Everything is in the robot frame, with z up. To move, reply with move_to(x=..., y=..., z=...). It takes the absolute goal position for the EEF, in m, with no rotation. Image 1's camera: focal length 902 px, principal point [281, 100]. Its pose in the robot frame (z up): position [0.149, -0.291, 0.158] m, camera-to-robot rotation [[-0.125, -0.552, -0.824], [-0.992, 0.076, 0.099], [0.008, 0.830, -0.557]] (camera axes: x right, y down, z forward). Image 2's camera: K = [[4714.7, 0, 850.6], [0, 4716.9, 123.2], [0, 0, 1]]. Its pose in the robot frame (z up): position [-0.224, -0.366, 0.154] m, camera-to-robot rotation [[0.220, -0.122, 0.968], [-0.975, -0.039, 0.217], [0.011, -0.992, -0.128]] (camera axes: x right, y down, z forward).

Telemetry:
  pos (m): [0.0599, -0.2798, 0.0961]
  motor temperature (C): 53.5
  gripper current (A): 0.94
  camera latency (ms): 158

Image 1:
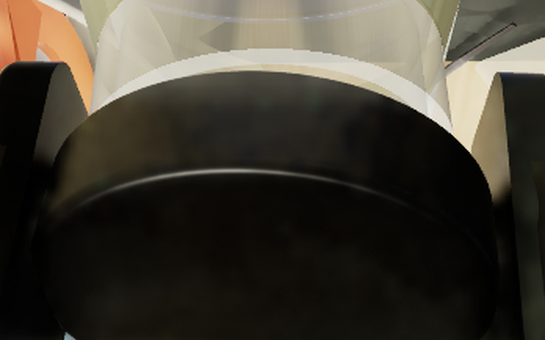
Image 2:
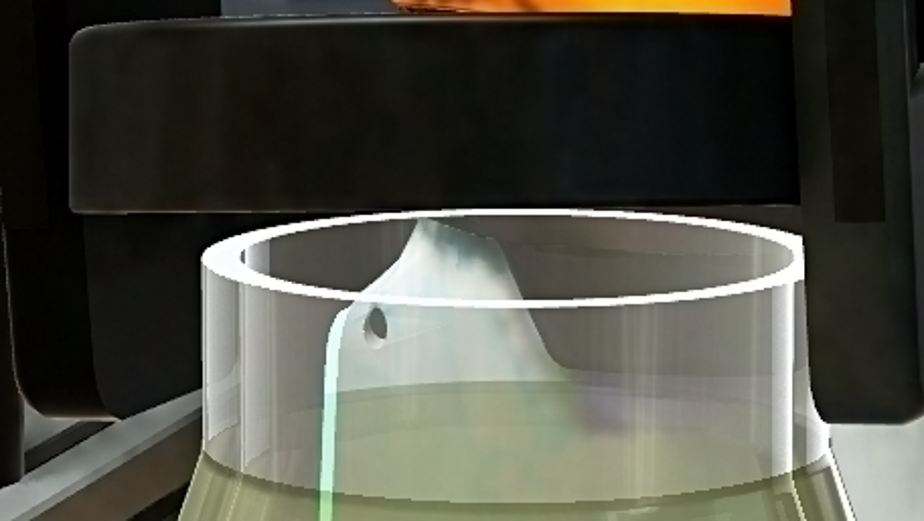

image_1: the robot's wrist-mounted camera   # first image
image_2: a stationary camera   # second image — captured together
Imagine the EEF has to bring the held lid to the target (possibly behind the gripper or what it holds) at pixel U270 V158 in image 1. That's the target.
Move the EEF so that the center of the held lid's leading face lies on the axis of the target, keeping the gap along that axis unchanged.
move_to(x=0.0666, y=-0.2808, z=0.0961)
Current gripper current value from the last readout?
0.94 A
